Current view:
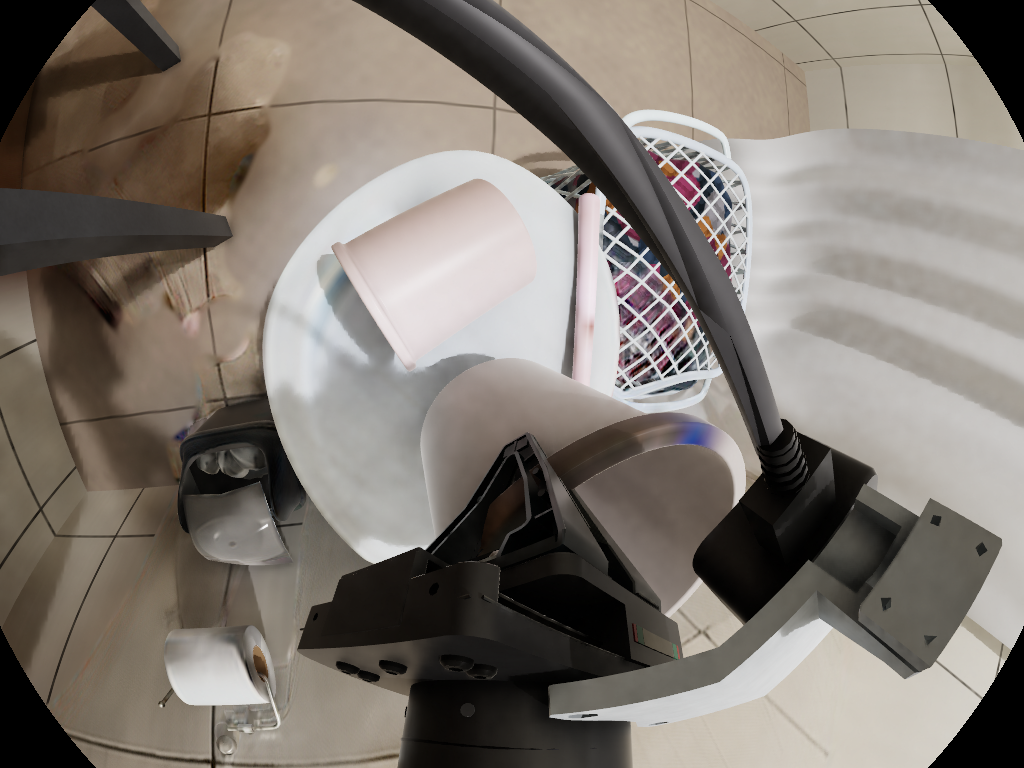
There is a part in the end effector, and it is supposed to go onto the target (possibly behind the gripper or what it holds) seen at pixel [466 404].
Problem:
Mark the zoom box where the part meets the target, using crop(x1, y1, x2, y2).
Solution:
crop(270, 150, 720, 600)
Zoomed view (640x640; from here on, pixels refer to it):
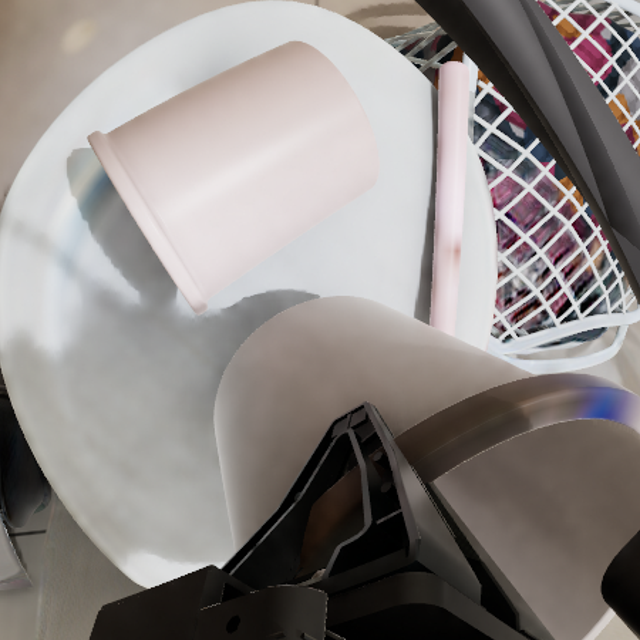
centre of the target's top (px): x=279, y=361
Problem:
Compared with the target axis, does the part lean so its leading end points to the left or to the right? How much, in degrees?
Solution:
0.8 degrees right
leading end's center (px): x=329, y=406
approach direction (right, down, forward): [-0.38, -0.33, 0.86]
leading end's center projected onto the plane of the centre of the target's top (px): x=296, y=365
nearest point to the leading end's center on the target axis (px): x=310, y=402
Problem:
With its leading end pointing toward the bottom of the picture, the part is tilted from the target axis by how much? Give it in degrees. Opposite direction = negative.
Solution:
-0.6
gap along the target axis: 62 mm
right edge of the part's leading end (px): x=430, y=387
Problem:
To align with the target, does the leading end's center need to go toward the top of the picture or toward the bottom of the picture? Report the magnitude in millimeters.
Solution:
5 mm up
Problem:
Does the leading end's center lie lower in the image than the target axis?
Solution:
yes
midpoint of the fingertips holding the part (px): x=366, y=428
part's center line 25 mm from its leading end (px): x=344, y=427
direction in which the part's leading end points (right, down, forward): [-0.37, -0.35, 0.86]
